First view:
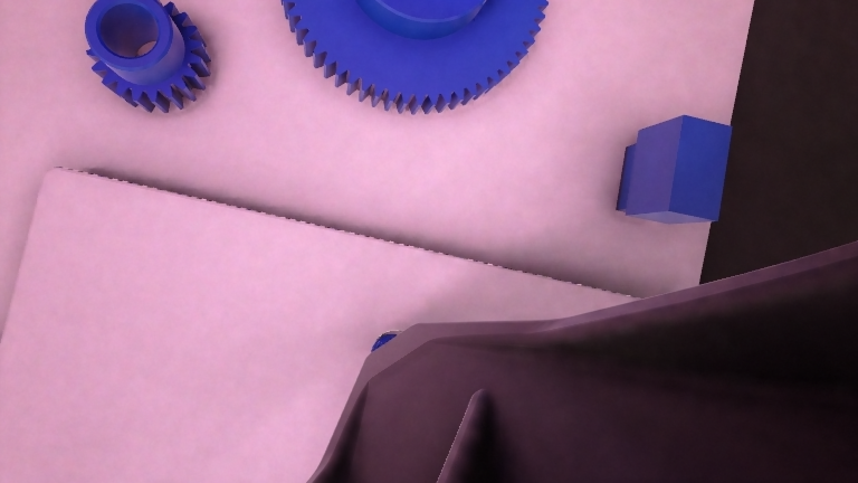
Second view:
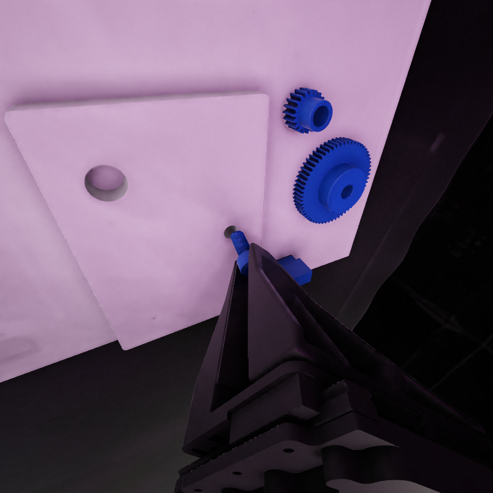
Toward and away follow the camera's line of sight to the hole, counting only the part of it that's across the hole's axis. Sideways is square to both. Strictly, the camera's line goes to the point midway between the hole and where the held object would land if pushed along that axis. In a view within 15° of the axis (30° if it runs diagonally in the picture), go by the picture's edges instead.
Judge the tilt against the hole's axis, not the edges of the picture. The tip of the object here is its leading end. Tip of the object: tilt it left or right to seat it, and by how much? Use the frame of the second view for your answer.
Left by 9°

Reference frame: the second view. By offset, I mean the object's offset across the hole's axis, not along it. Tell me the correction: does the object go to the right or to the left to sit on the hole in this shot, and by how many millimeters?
To the left, 1.7 millimeters

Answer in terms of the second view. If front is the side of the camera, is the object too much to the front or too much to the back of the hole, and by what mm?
Too much to the front, 1.3 mm.

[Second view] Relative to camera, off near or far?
Near
